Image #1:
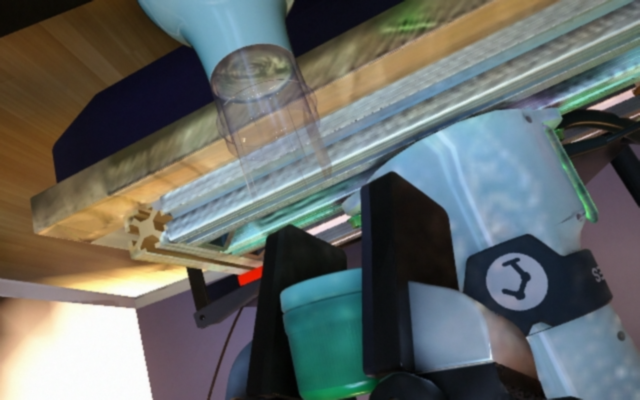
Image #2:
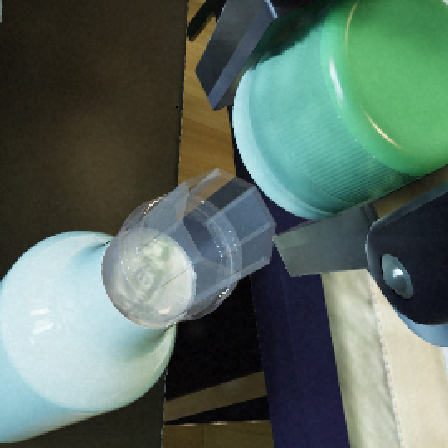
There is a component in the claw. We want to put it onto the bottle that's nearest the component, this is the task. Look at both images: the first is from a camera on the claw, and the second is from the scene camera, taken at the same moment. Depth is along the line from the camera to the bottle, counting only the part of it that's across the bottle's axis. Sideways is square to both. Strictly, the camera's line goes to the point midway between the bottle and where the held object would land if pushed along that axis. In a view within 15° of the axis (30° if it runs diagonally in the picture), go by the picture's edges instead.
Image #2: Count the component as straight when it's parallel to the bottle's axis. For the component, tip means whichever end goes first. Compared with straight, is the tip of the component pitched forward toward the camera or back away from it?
The tip is pitched back away from the camera.
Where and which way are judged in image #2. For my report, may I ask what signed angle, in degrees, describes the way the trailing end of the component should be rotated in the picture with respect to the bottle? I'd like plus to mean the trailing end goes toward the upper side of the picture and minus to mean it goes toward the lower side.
+4.6°
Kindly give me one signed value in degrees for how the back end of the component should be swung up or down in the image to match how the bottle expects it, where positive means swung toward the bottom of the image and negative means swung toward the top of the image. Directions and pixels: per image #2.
-4.6°
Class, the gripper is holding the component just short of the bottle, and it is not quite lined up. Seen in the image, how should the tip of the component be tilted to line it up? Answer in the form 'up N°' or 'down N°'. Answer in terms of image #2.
down 4.6°
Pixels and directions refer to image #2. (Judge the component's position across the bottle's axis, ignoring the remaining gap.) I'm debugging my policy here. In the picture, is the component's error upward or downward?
Upward
